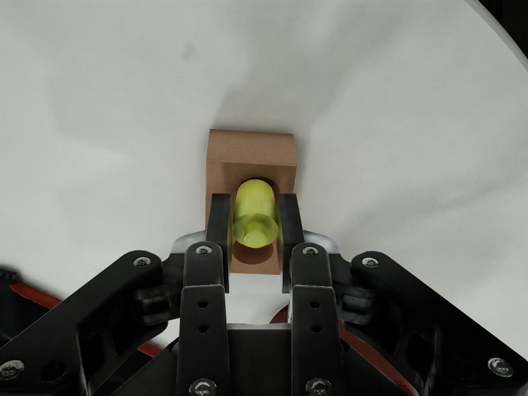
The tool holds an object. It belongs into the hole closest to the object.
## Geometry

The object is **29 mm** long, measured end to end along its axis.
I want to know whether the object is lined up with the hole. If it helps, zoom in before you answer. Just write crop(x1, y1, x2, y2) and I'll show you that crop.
crop(210, 140, 320, 250)
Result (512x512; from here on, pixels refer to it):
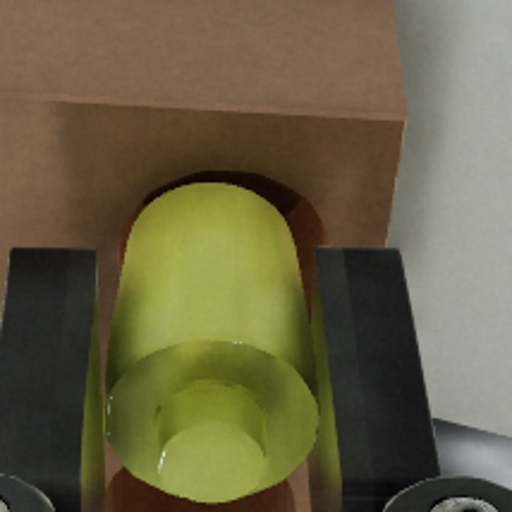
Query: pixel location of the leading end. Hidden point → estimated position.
[210, 248]
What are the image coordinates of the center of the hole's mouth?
[224, 257]
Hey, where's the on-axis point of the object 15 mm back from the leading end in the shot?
[210, 354]
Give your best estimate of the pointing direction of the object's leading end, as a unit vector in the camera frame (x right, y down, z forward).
[-0.02, -0.62, 0.79]
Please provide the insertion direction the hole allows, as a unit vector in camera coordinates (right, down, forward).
[-0.02, -0.63, 0.78]
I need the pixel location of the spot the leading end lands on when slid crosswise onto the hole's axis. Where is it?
[224, 274]
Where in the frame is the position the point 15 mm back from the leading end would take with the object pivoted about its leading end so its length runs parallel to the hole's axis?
[212, 356]
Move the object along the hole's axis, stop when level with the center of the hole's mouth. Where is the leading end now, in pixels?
[209, 231]
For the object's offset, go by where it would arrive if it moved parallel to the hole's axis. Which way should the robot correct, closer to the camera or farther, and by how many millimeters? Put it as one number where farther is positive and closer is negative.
+3.1 mm
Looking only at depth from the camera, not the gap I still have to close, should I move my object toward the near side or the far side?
Toward the far side.
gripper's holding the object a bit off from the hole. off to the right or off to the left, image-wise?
to the left
